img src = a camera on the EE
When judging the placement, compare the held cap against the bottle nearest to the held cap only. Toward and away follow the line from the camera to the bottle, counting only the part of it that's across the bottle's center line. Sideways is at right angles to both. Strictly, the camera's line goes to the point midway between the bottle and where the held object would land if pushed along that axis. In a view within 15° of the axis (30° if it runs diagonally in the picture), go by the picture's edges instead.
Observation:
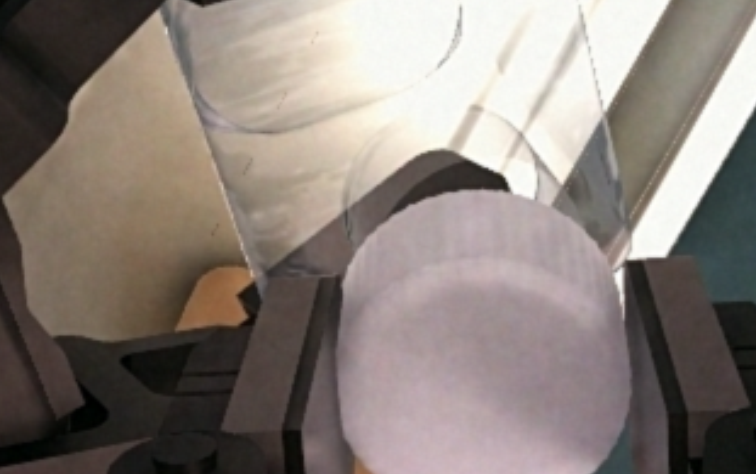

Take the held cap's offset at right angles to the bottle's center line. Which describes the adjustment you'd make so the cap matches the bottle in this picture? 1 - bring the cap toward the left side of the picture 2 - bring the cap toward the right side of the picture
2
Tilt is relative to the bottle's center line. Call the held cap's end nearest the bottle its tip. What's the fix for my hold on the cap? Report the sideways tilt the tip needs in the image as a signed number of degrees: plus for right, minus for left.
-13.8°
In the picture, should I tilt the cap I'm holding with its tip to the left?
Yes
